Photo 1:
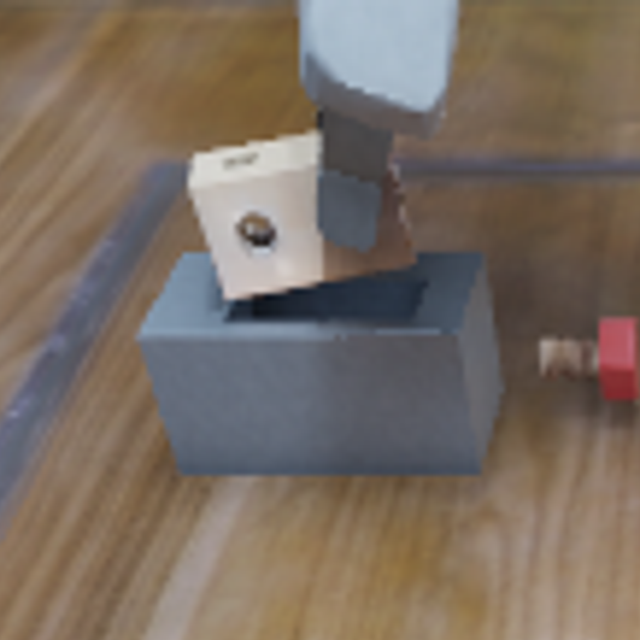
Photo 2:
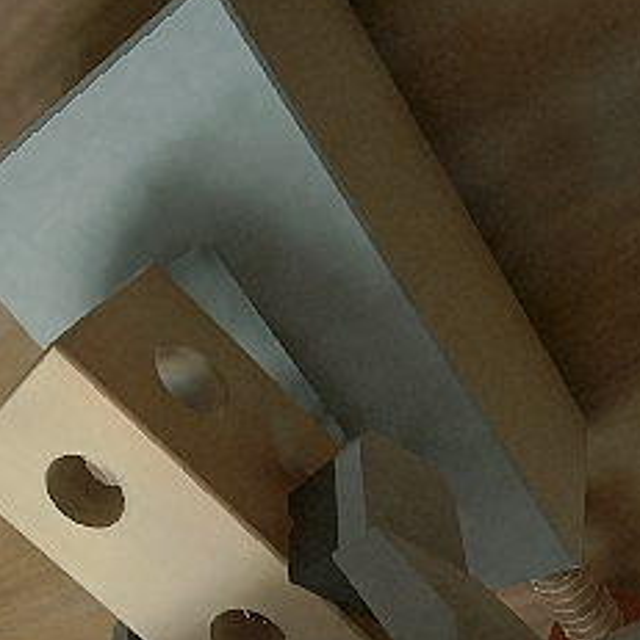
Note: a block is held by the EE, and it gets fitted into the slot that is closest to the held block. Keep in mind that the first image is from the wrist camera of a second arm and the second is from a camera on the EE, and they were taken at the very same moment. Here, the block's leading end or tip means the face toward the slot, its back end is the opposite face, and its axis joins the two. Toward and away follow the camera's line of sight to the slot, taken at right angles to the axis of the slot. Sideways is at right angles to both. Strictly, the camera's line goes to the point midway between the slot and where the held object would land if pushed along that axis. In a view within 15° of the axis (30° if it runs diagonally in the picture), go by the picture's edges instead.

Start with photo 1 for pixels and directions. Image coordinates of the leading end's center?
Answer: (319, 267)

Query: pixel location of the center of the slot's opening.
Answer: (327, 299)

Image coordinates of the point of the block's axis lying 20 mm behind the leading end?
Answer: (299, 191)

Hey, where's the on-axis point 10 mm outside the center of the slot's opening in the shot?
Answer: (319, 263)

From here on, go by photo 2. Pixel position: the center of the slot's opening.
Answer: (250, 435)

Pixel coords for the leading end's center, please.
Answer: (241, 456)

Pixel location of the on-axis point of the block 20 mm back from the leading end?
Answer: (196, 526)

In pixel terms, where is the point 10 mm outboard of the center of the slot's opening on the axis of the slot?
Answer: (231, 471)

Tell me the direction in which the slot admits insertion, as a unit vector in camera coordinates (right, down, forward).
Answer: [0.29, -0.63, 0.72]

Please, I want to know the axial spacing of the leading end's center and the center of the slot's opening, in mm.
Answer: 8.2

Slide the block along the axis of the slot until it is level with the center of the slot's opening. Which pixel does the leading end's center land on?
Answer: (256, 427)

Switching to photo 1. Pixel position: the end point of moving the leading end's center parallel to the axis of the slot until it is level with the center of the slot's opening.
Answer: (326, 296)

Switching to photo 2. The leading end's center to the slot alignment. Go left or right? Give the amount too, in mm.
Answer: 0.3 mm left

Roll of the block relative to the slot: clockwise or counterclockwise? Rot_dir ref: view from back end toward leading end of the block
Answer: Counterclockwise

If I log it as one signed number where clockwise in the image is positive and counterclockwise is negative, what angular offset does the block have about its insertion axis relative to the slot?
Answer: -13°

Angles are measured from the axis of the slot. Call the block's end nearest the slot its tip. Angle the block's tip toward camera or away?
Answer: toward

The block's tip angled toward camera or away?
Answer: away

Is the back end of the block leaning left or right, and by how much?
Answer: Left, 3°

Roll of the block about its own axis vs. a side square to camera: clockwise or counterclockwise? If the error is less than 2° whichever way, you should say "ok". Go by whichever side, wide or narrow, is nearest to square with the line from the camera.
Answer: Clockwise

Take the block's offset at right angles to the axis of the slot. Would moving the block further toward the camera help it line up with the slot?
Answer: No

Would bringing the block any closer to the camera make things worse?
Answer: Yes
